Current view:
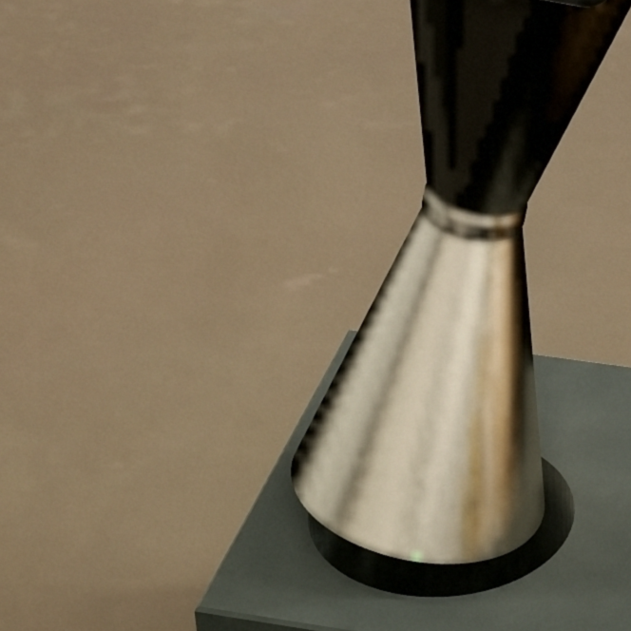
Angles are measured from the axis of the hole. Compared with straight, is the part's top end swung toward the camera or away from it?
The top end is swung away from the camera.
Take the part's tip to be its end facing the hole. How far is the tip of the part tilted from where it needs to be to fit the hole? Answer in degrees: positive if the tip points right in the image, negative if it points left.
-12°
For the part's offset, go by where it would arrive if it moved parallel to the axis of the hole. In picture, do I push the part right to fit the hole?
Yes
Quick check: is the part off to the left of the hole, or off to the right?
It's off to the left.
